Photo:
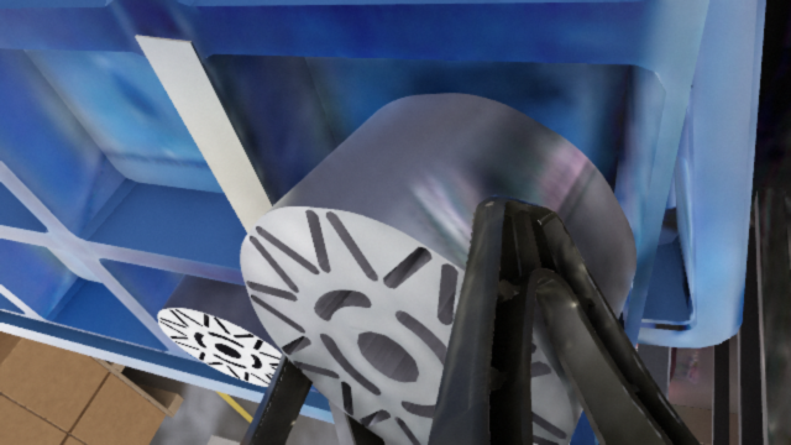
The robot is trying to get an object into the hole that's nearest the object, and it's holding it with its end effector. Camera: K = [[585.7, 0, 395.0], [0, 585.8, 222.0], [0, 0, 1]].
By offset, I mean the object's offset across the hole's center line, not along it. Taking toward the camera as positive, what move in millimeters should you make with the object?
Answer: -15.1 mm
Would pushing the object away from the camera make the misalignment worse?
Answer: No
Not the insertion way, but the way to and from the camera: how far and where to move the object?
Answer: 15.1 mm farther from the camera
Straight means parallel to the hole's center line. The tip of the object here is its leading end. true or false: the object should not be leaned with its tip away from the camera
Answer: true
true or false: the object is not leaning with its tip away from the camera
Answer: false
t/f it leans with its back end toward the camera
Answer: true
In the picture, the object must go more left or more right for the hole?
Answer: More left
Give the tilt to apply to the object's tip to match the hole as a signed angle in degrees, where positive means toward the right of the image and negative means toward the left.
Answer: -13°
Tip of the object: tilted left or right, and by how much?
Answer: Right by 13°
